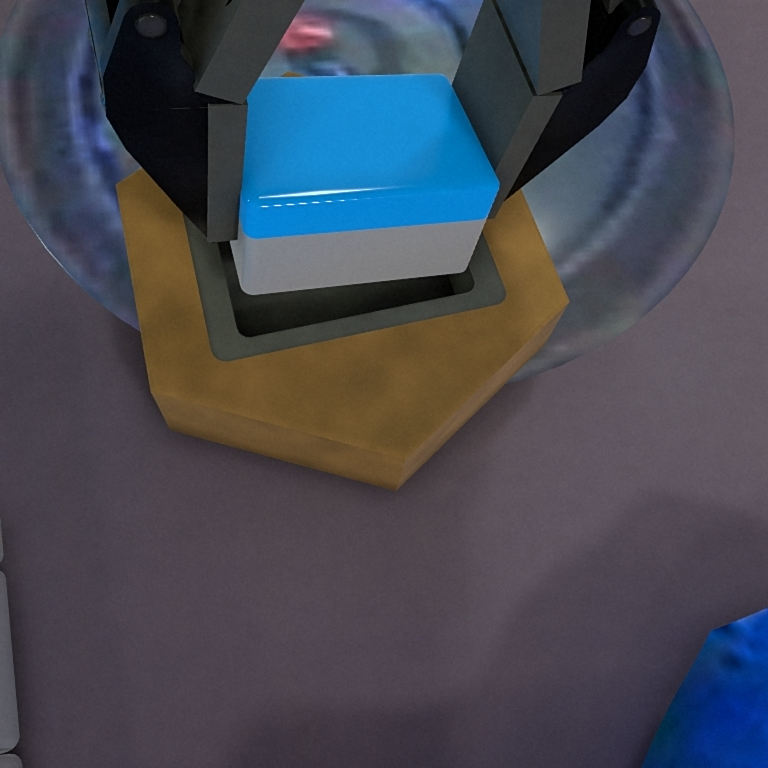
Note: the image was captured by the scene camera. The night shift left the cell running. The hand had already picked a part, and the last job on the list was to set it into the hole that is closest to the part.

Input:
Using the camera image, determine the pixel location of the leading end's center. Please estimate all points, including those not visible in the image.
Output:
(340, 225)

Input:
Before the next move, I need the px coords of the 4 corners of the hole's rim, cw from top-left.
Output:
(206, 192), (426, 155), (477, 290), (239, 339)

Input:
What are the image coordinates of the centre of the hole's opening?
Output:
(339, 240)

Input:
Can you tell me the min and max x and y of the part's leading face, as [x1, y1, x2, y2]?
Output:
[213, 163, 468, 299]

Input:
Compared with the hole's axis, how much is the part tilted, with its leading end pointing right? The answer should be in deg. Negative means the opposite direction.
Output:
-6

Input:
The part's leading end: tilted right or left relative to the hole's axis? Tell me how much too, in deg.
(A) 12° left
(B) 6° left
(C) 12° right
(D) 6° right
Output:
B

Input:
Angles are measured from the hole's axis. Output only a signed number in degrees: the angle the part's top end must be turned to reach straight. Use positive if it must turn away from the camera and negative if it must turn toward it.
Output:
-8

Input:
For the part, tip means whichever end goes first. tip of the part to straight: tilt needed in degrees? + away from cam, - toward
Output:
+8°

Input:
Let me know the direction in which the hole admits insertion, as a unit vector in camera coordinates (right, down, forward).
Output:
[-0.07, 0.41, 0.91]

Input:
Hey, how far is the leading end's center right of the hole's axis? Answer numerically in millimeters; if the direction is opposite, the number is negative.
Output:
-0.1

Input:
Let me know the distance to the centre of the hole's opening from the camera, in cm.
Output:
18.1 cm

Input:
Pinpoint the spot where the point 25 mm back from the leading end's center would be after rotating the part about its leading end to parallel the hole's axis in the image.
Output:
(342, 149)

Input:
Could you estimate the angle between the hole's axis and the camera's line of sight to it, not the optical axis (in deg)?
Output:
35°

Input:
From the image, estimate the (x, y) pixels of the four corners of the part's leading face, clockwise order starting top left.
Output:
(213, 176), (420, 163), (468, 275), (242, 299)

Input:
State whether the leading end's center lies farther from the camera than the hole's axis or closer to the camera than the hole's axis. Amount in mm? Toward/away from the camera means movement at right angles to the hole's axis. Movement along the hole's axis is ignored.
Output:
Farther, 0.3 mm

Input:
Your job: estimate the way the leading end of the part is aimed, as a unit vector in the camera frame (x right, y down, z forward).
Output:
[-0.18, 0.53, 0.83]

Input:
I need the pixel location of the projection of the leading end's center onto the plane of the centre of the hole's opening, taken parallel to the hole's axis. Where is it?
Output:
(339, 239)

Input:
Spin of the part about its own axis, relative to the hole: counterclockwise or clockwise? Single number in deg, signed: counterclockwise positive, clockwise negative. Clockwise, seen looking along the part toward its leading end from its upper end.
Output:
0

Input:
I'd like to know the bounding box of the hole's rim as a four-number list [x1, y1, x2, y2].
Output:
[206, 155, 477, 339]
